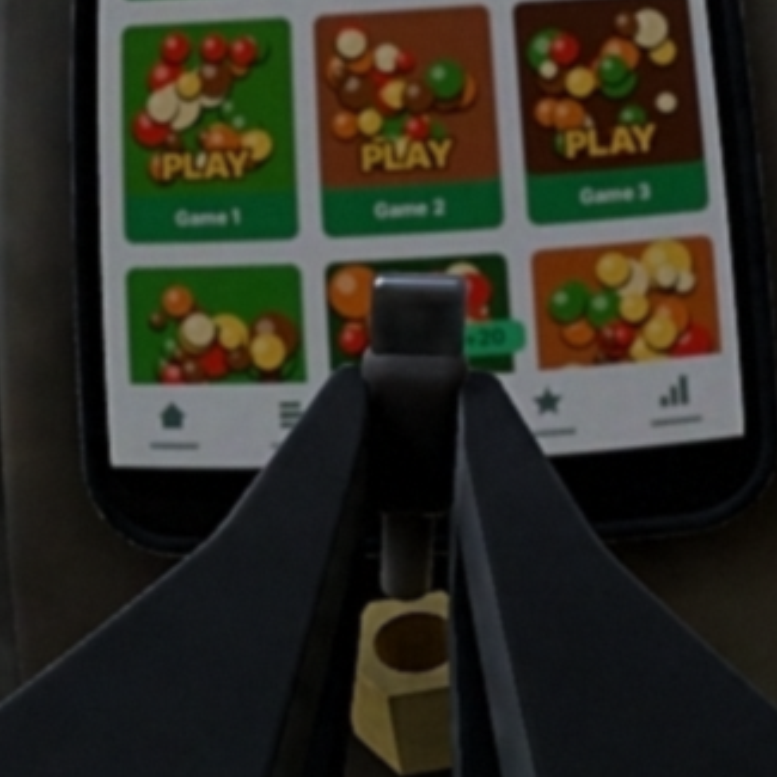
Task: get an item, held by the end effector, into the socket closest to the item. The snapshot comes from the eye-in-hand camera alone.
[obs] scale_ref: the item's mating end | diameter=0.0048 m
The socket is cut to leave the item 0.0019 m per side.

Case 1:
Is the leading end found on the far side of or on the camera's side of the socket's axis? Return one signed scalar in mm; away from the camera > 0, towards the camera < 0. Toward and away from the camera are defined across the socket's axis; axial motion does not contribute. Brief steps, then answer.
Leading end at (405, 584), socket at (416, 641)
Gap along the axis ≈ 5.8 mm
Pushed straight in, it lands at (411, 622)
Its miss has a component of 20.1 px away from the camera
Scale that way ≈ 7.06 px/mm
Offset = 20.1 / 7.06 = 2.8 mm
=> 2.8

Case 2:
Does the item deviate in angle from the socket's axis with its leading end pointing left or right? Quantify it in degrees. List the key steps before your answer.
Leading end at (405, 584)
30 mm back along its center line: (416, 345)
If it were straight, that would be at (373, 345)
The difference has a component of 42.8 px right
At about 11.76 px/mm, that's 42.8 / 11.76 = 3.6 mm
Its back end leans asin(3.6 / 30) = 7° that way, so its leading end points left
=> 7° left

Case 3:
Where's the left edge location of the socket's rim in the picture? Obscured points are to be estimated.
(372, 646)

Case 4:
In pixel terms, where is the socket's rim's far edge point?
(411, 612)

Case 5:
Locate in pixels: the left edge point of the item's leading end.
(381, 585)

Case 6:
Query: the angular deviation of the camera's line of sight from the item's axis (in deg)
44

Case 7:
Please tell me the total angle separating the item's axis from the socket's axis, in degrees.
7
